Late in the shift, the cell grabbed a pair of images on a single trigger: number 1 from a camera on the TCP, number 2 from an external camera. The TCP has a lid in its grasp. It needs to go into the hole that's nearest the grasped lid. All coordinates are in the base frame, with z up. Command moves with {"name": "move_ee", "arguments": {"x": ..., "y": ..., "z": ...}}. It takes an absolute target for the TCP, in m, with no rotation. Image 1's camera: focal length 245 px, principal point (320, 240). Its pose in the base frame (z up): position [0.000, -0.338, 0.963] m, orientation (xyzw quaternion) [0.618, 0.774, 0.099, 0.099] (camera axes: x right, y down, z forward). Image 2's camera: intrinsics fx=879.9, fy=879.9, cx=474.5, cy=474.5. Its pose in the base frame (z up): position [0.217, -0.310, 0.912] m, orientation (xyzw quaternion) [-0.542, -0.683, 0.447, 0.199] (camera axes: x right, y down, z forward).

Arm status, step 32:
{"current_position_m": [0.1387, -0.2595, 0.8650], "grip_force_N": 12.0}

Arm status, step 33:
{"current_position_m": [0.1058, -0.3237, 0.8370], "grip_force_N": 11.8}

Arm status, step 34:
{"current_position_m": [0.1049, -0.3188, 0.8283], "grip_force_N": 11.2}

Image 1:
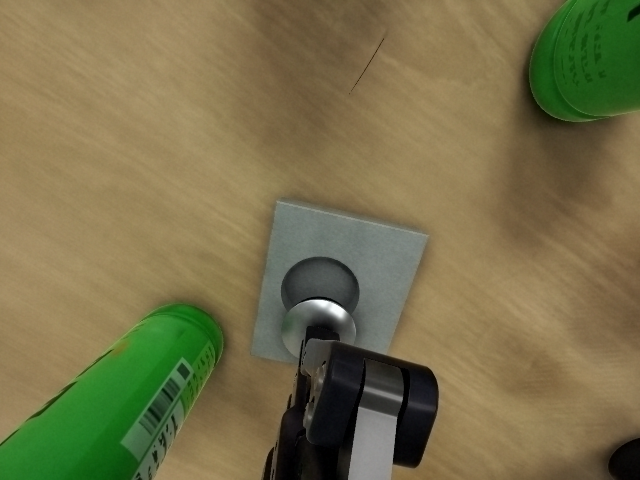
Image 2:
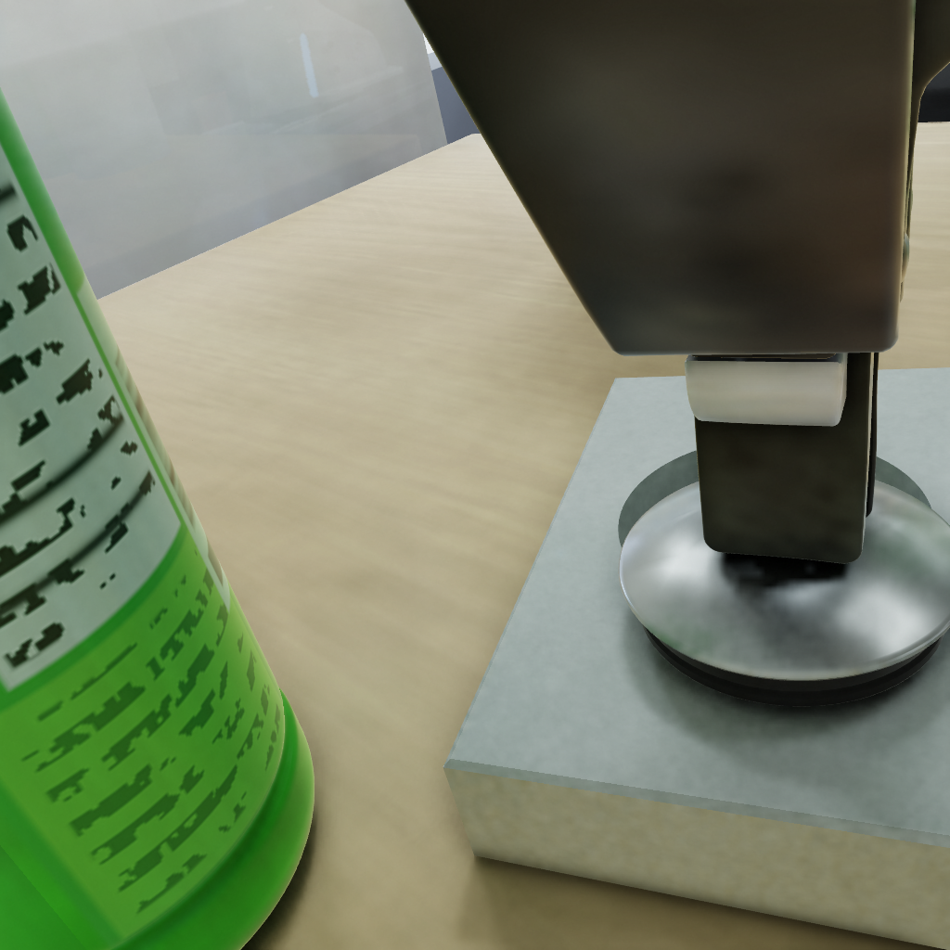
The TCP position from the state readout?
[0.1049, -0.3188, 0.8283]
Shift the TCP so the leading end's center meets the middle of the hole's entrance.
{"name": "move_ee", "arguments": {"x": 0.0811, "y": -0.3233, "z": 0.8268}}
